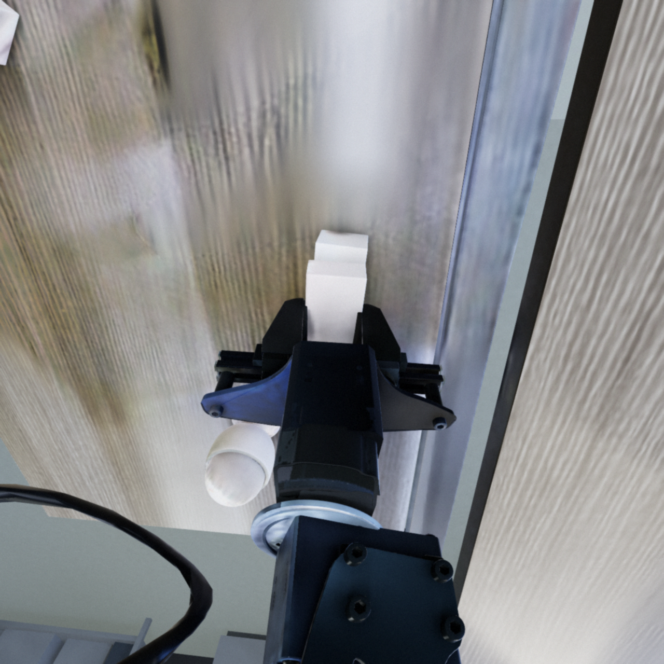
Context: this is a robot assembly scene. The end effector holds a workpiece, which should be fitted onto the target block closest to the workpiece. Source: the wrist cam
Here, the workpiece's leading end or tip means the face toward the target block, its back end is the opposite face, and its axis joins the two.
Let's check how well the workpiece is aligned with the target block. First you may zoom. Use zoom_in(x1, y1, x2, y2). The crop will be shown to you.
zoom_in(240, 200, 430, 390)
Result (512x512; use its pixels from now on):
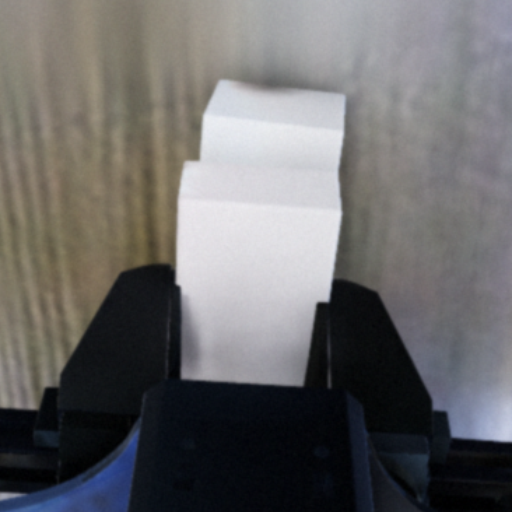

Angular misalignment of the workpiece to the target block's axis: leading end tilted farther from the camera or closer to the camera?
closer

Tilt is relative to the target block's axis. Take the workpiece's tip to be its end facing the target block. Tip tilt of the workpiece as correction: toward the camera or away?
As correction, the tip should be tilted 8° away from the camera.

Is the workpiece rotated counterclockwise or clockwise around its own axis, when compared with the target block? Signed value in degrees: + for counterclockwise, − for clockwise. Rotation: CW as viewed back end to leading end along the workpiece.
+2

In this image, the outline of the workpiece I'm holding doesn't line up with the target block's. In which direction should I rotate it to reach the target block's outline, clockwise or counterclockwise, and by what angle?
Clockwise, 2°.

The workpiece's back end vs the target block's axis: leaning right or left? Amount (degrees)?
5° right

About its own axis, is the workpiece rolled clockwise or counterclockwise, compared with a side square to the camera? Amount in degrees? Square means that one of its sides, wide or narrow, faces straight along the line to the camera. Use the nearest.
2° clockwise
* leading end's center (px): (250, 293)
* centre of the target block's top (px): (259, 253)
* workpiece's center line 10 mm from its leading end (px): (249, 322)
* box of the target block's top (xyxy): [184, 114, 344, 375]
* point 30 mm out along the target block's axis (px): (246, 315)
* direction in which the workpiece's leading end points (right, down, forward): [0.02, -0.62, 0.78]
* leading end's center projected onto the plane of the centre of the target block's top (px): (258, 254)
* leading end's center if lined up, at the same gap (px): (250, 292)
